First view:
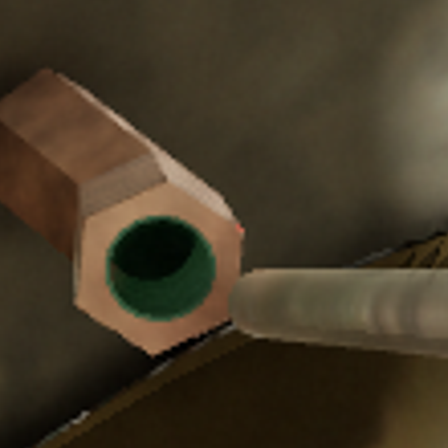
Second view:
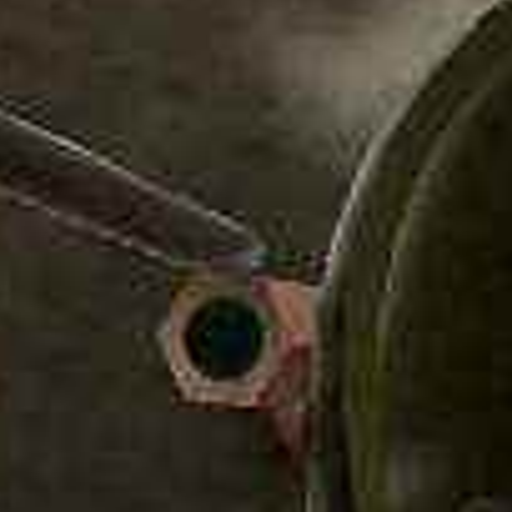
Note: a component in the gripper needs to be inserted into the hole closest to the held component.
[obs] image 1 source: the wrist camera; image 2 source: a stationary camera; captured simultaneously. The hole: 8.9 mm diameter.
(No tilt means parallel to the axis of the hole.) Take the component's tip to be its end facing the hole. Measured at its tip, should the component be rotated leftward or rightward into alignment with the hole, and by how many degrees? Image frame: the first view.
Rightward, 9.4°

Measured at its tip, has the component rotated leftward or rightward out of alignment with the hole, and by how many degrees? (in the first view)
Leftward, 9.4°

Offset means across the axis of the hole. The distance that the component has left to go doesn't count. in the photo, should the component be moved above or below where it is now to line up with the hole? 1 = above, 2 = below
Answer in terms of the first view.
1

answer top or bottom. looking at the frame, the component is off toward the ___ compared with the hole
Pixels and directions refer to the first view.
bottom

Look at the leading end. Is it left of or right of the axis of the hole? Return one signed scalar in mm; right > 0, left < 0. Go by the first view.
8.5

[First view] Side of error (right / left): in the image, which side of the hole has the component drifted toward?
Right

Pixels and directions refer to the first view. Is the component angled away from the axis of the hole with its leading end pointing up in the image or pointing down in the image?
Down

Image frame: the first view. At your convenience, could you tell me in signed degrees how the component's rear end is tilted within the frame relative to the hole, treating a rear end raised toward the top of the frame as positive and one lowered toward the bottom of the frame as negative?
+6.8°

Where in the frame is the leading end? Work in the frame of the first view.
[258, 303]

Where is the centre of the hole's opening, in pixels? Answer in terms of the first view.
[160, 268]

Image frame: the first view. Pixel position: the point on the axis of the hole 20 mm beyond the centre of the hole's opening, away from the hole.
[170, 298]

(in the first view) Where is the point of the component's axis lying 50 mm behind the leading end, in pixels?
[425, 312]

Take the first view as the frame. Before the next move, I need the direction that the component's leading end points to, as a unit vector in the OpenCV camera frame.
[-0.45, 0.00, 0.89]

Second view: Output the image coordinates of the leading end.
[242, 258]

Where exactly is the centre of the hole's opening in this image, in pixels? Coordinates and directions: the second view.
[223, 339]

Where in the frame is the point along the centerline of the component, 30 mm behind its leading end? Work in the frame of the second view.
[46, 172]

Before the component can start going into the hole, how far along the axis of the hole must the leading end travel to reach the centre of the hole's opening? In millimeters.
1.9 mm

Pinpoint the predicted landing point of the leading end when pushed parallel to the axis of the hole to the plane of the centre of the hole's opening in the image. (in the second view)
[250, 260]

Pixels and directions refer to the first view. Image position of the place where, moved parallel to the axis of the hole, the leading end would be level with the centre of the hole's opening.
[257, 300]
